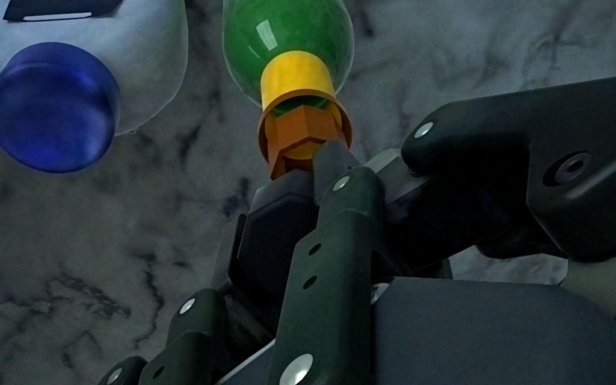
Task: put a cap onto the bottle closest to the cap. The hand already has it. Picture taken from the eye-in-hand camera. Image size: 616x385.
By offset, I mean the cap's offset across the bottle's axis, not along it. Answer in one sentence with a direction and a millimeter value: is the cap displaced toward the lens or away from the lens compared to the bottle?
It is displaced 1.4 mm away from the lens.
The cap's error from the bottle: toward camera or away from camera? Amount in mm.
Away from camera, 1.4 mm.
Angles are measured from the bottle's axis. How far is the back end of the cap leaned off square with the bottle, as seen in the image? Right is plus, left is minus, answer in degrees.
-5°
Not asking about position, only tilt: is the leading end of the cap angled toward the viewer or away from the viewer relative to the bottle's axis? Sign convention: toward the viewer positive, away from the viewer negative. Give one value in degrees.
-17
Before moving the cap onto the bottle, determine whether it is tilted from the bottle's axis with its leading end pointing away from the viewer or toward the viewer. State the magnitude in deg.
away, 17 deg
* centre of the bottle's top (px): [311, 172]
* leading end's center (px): [303, 220]
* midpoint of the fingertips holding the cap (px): [306, 210]
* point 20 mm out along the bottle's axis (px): [319, 216]
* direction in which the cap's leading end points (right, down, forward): [0.04, -0.30, 0.95]
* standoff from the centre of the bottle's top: 0.0183 m
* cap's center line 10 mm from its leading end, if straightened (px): [306, 245]
